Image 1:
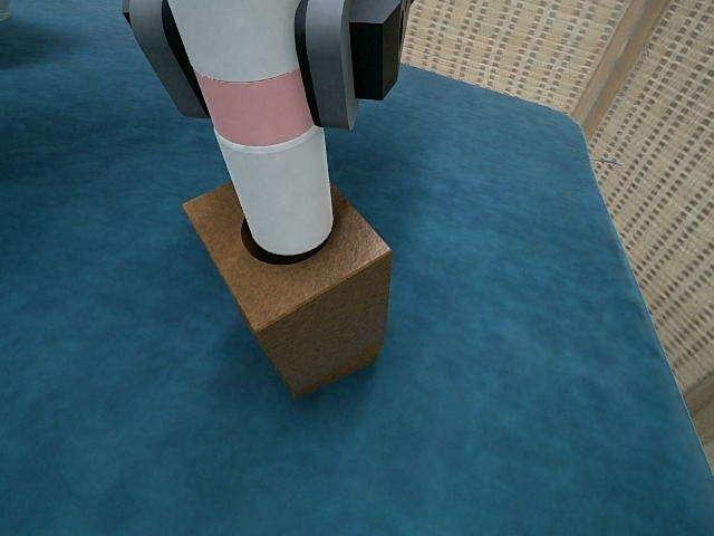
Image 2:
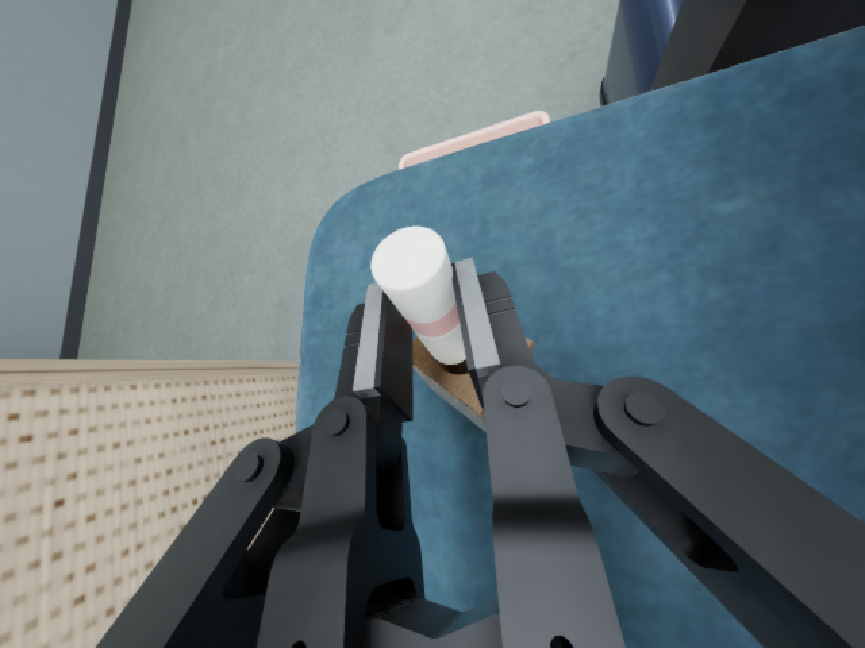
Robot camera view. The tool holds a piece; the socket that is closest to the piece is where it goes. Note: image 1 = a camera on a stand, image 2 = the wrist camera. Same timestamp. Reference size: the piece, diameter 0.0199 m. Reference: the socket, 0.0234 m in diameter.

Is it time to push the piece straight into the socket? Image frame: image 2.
Not yet. Swing the piece's tail end 5° away from the camera, pivoting on its leading end. Shift the piece 2.1 mm right and 2.5 mm toward the camera. Then guide it straight in.
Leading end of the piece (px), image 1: [292, 225]
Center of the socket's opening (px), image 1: [286, 226]
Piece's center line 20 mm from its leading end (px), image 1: [277, 158]
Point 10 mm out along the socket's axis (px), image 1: [279, 200]
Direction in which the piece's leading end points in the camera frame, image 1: [0.02, 0.59, 0.81]
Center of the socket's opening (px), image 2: [460, 348]
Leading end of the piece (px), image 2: [452, 342]
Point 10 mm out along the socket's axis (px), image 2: [455, 338]
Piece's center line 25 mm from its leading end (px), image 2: [438, 317]
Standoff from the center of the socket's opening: 3.3 mm
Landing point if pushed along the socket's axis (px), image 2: [453, 346]
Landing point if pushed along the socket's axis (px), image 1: [295, 233]
